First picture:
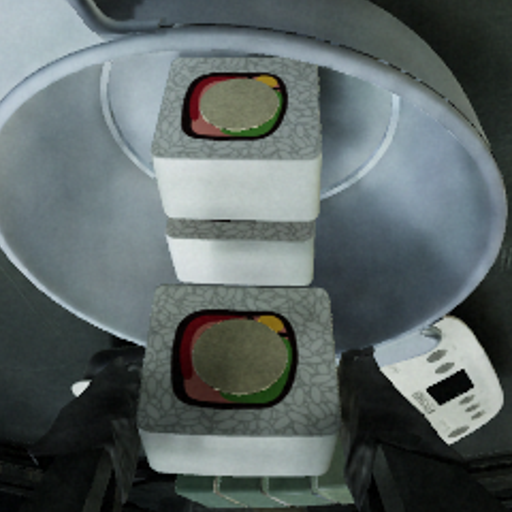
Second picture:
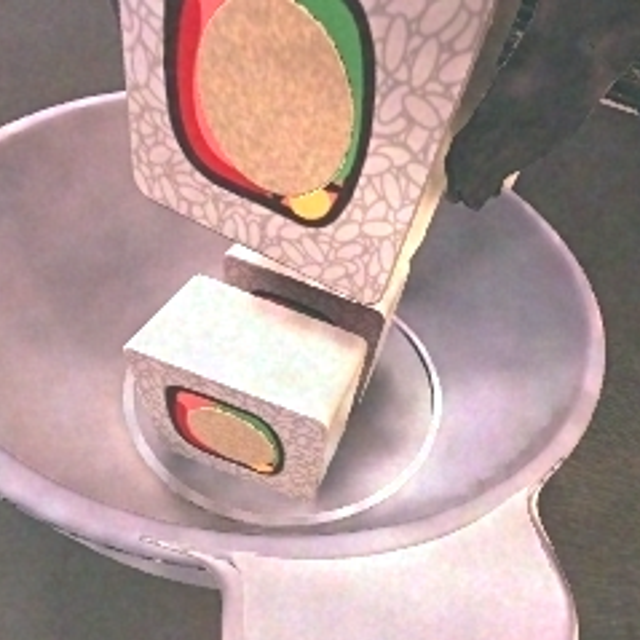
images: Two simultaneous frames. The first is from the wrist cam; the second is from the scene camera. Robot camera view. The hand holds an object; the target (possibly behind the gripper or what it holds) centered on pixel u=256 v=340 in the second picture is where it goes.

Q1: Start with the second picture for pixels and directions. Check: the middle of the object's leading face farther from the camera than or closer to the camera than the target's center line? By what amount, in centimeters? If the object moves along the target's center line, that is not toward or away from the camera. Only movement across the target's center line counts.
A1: farther, 1.39 cm
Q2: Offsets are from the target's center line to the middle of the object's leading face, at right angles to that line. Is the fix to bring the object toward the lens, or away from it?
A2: Toward the lens, 13.9 mm.
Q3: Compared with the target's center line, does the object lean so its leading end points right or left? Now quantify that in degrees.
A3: left, 7 degrees
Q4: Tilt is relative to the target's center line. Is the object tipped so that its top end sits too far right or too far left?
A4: right
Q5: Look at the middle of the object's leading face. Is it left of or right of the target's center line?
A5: right
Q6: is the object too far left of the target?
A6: no
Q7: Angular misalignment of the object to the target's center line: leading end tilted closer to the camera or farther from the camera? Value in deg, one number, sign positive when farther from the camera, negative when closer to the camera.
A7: -5
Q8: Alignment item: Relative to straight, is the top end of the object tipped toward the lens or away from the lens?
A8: The top end is tipped 5° away from the lens.
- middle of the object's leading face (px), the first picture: [241, 235]
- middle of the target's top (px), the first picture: [242, 264]
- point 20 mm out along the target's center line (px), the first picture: [235, 331]
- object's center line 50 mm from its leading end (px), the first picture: [235, 424]
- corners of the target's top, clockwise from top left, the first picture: [167, 238], [312, 241], [311, 286], [180, 283]
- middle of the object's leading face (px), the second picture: [299, 284]
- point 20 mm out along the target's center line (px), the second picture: [254, 246]
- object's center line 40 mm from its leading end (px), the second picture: [352, 41]
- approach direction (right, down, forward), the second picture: [-0.22, 0.59, 0.77]
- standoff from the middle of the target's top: 0.21 cm
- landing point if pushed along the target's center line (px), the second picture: [298, 292]
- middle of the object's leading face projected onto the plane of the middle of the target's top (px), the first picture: [242, 228]
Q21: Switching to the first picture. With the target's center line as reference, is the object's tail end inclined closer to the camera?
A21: yes
